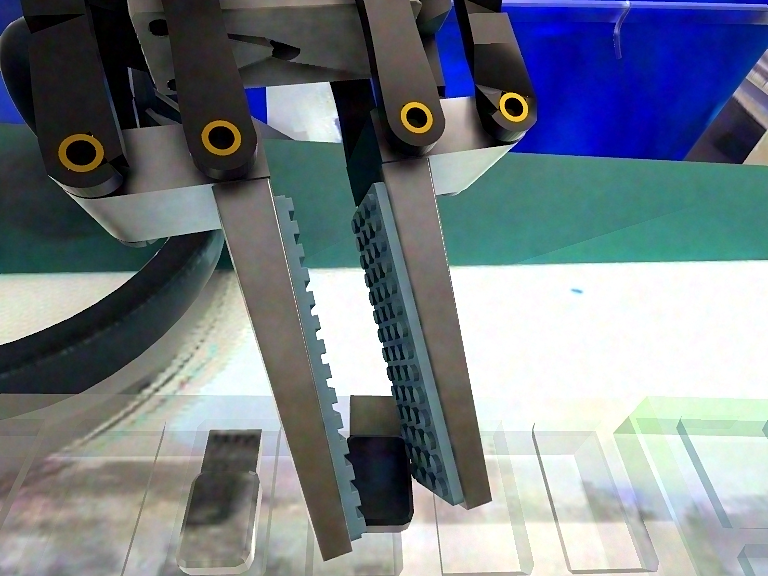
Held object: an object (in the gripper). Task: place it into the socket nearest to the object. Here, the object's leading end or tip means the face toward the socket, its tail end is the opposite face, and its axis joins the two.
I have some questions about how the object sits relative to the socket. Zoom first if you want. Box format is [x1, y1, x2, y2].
[190, 296, 470, 576]
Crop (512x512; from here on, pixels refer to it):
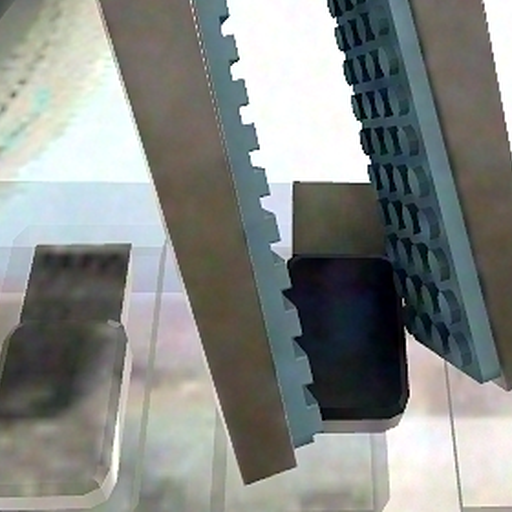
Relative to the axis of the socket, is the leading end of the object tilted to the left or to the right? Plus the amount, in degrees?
left, 1°
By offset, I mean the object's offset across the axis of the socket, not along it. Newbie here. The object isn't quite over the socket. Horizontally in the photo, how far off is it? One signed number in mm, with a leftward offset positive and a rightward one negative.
-3.7 mm
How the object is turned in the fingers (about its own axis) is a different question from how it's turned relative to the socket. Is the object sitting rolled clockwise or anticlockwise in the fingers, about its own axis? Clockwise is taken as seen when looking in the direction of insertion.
clockwise
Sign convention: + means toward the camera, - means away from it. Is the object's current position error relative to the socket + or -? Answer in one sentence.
The error is -.
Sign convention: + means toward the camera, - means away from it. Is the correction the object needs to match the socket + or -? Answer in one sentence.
The correction is +.
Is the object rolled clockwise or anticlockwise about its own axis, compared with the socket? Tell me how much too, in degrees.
0°
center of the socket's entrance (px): (301, 356)
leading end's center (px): (338, 309)
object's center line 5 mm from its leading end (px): (341, 293)
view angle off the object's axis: 22°
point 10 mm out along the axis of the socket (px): (304, 322)
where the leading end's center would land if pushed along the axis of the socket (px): (337, 313)
